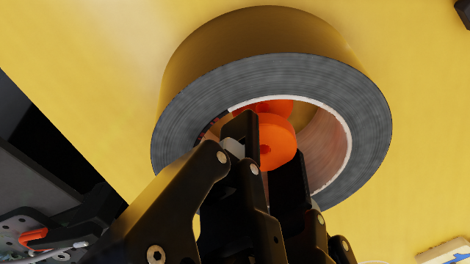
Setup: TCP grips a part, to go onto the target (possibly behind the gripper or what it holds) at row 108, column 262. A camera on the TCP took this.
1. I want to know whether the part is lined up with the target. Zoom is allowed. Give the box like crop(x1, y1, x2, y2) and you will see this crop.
crop(190, 60, 330, 200)
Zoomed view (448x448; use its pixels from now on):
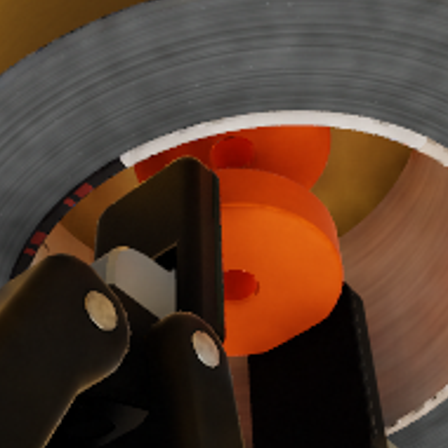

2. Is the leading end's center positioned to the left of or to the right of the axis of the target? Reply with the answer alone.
left

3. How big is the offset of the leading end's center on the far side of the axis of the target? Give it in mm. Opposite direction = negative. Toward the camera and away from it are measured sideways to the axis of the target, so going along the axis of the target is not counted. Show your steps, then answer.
Leading end at (231, 246), target at (232, 154)
Gap along the axis ≈ 16.4 mm
Pushed straight on, it lands at (220, 186)
Its miss has a component of 28.3 px further from the camera
Scale that way ≈ 4.23 px/mm
Offset = 28.3 / 4.23 = 6.7 mm
Final answer: 6.7

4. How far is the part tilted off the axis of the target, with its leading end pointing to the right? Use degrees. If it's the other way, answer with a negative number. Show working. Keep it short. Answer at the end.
Leading end at (231, 246)
10 mm back along its center line: (234, 287)
If it were straight, that would be at (239, 286)
The difference has a component of 5.4 px to the left
At about 6.06 px/mm, that's 5.4 / 6.06 = 0.9 mm
Its back end leans asin(0.9 / 10) = 5° that way, so its leading end points to the right
Final answer: 5

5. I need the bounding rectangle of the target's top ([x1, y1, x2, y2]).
[132, 69, 332, 229]

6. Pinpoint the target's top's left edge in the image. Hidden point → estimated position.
(134, 175)

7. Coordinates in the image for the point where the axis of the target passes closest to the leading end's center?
(245, 214)
